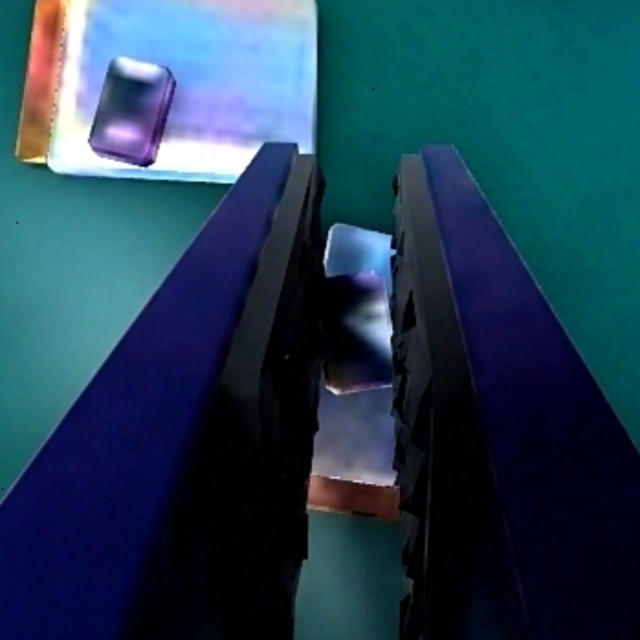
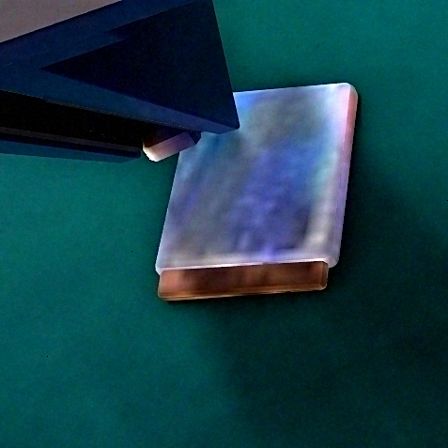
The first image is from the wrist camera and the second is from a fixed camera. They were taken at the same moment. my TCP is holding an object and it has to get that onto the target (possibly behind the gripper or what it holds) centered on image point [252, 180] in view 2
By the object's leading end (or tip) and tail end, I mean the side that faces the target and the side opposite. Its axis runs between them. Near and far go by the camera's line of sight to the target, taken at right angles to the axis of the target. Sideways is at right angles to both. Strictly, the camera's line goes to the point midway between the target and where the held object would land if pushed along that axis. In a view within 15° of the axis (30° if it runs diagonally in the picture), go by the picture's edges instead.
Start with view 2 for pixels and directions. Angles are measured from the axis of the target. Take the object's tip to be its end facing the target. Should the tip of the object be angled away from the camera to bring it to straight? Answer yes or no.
yes

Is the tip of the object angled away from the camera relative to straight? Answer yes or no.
no
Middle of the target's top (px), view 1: (412, 377)
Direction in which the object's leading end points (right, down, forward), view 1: [-0.02, 0.14, 0.99]
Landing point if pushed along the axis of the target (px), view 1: (352, 345)
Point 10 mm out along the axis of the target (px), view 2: (228, 142)
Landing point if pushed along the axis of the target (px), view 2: (204, 170)
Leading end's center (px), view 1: (355, 333)
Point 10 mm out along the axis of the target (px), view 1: (420, 371)
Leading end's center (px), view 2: (171, 121)

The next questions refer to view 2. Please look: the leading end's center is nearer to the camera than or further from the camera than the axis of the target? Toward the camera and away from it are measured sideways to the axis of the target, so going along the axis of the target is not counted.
Further

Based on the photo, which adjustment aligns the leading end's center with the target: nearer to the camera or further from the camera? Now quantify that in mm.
7.3 mm nearer

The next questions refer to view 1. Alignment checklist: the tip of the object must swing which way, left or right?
left

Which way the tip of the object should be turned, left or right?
It should be turned to the left.

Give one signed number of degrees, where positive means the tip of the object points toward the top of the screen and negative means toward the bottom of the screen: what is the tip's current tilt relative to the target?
-2

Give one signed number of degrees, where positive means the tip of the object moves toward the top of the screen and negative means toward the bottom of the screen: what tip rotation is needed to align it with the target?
2
